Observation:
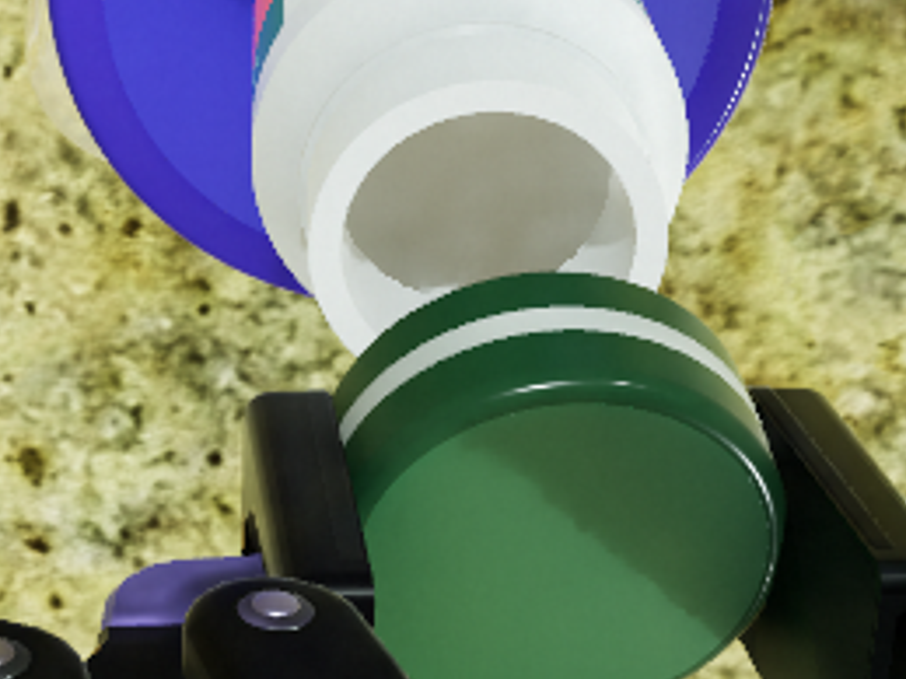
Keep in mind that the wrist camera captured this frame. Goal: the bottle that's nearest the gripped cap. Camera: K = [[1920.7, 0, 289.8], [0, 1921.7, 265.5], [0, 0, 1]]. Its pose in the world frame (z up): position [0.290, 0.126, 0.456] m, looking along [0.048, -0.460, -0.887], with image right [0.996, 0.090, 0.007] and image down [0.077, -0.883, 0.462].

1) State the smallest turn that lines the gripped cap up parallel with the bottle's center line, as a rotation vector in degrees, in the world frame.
[-6, -3, 0]
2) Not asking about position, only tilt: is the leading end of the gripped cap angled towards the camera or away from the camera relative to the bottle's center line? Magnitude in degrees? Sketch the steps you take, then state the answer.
If it were straight, the gripped cap would be seen about 34° from end-on
It's seen about 41° from end-on
Its back end leans 41 - 34 = 7° away from the camera, so its leading end points towards the camera
Final answer: towards, 7°
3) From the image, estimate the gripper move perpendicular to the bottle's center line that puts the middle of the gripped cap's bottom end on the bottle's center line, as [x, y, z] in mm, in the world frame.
[-0.7, 1.6, 0.0]
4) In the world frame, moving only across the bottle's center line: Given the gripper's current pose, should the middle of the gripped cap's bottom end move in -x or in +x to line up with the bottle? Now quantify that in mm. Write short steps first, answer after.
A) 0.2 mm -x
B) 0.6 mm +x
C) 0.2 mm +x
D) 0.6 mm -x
Move right ≈ -0.1 mm, along [0.95, 0.32, 0.00]
Move away from the camera ≈ -1.7 mm, along [0.32, -0.95, 0.00]
x: -0.1 × 0.95 + -1.7 × 0.32 = -0.6 mm
Final answer: D
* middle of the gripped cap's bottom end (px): [533, 449]
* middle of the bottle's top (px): [488, 248]
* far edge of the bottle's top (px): [520, 398]
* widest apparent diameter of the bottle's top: 363 px
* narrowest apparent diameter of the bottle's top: 318 px
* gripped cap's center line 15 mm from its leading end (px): [560, 566]
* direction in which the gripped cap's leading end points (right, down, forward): [-0.04, -0.56, 0.83]
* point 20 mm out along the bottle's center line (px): [508, 343]
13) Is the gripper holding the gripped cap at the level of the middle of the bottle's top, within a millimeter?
no
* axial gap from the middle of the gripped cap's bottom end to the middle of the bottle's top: 36.1 mm
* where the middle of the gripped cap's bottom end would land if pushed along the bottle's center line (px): [492, 261]
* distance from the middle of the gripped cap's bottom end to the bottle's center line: 1.7 mm
